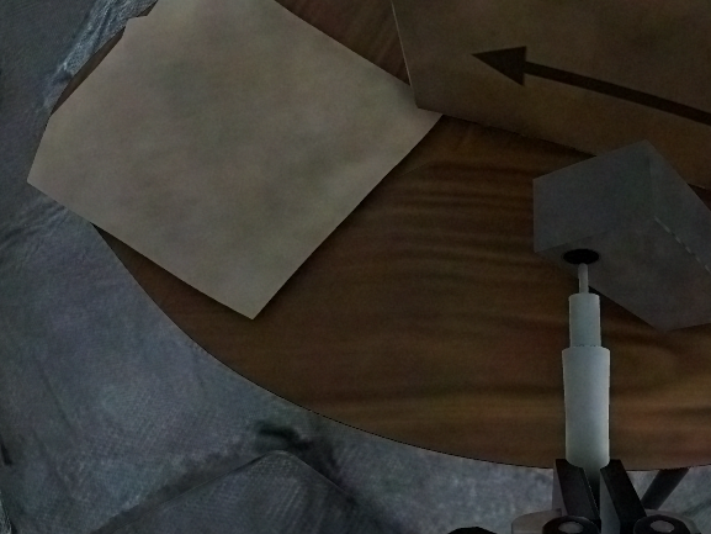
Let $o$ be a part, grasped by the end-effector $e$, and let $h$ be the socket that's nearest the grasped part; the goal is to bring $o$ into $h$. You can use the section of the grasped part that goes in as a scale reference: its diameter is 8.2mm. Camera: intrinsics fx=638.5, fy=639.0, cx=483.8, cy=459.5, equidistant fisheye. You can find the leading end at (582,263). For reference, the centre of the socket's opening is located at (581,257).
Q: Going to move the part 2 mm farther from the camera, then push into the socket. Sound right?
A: No. That move goes the wrong way. Swing the part's back end 5 degrees closer to the camera, pivoting on its leading end. Move the part 2 mm closer to the camera. Then push it straight in.
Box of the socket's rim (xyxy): [563, 249, 598, 264]
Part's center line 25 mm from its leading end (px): (585,350)
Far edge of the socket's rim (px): (581,264)
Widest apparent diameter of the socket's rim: 36 px
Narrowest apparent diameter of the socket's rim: 15 px
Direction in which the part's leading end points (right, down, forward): [0.00, -1.00, 0.05]
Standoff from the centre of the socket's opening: 1 mm
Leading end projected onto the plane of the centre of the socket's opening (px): (582,259)
